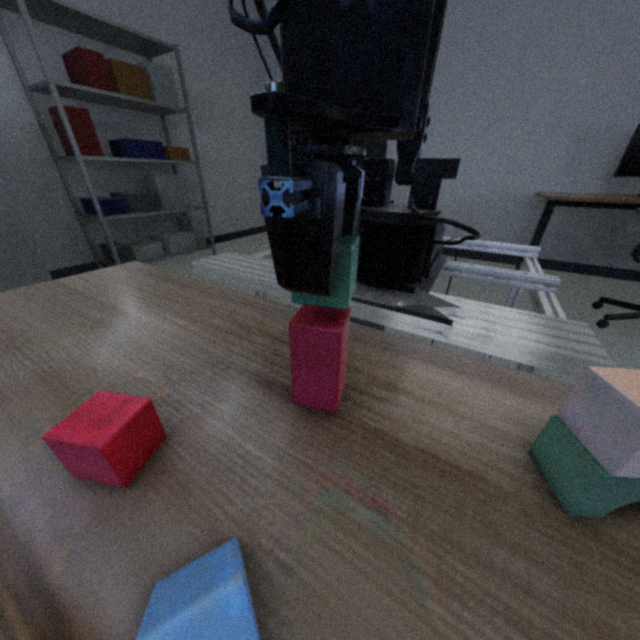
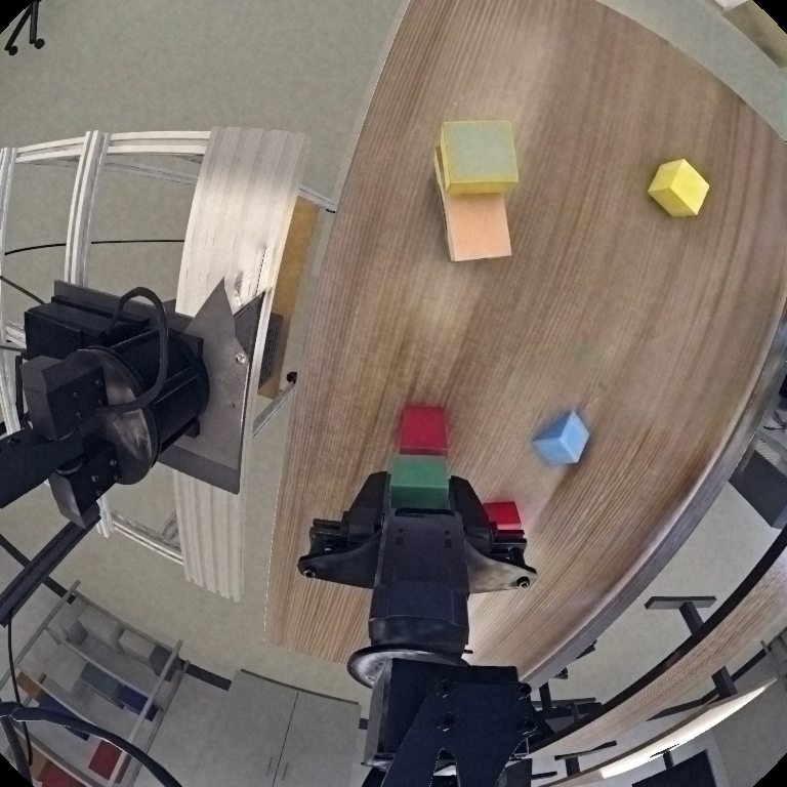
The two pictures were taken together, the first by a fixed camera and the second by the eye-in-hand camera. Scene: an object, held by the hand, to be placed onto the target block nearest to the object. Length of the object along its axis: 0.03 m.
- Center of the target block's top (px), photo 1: (321, 314)
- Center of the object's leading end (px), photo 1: (325, 295)
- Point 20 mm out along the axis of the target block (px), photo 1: (322, 280)
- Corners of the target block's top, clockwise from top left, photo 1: (304, 300), (351, 306), (342, 330), (287, 322)
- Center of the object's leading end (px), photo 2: (419, 475)
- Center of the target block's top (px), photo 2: (422, 468)
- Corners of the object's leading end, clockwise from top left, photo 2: (393, 453), (446, 454), (442, 496), (393, 494)
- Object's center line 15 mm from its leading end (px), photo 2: (418, 491)
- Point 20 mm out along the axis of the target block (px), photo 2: (422, 487)
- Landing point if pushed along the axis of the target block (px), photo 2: (419, 465)
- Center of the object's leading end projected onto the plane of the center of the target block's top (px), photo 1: (325, 312)
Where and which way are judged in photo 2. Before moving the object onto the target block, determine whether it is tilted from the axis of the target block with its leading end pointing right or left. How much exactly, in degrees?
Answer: 1° left
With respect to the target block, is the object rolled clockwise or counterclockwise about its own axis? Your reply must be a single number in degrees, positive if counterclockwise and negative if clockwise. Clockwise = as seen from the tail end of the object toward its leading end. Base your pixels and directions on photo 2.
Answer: 1
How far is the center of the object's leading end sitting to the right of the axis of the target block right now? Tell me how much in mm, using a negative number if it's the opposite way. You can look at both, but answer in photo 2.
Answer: -2.0
